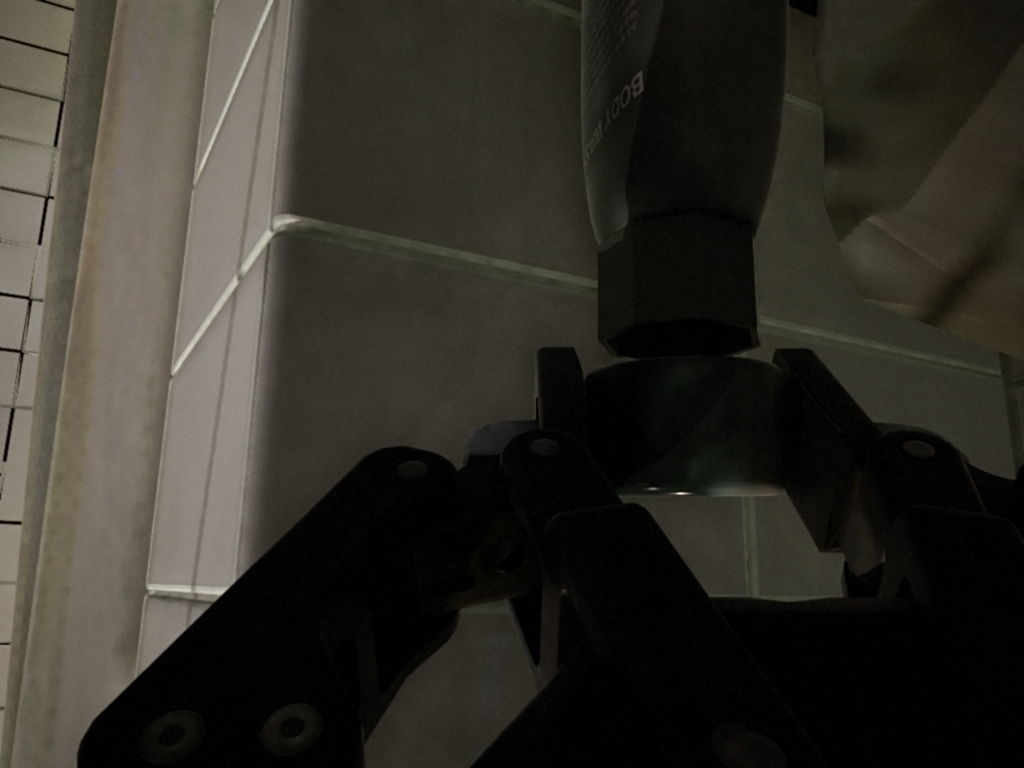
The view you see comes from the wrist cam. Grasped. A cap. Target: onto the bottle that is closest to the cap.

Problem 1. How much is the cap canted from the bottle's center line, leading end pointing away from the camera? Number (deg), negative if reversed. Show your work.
If it were straight, the cap would be seen about 75° from end-on
It's seen about 83° from end-on
Its tail end leans 83 - 75 = 8° further from the camera, so its leading end points nearer to the camera
So: -8
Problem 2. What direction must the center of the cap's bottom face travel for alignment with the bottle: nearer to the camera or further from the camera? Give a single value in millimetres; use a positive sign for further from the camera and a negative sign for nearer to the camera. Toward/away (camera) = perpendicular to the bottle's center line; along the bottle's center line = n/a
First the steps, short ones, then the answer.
Leading end at (681, 368), bottle at (680, 343)
Gap along the axis ≈ 6.5 mm
Pushed straight on, it lands at (680, 335)
Its miss has a component of 8.4 px nearer to the camera
Scale that way ≈ 1.52 px/mm
Offset = 8.4 / 1.52 = 5.5 mm
So: 5.5
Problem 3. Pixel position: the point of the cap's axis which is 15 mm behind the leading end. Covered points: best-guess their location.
(683, 450)
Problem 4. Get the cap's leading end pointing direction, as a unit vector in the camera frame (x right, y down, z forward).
[0.00, -0.99, 0.11]
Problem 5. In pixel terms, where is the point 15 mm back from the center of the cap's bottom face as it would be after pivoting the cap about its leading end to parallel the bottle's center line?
(683, 449)
